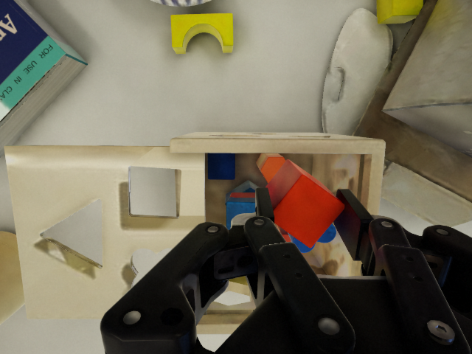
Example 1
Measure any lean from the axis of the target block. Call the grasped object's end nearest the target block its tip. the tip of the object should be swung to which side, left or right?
left
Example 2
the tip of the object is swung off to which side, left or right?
right
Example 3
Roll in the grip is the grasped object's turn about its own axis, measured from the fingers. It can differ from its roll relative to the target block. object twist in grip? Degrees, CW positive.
+35°
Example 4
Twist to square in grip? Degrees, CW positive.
-35°
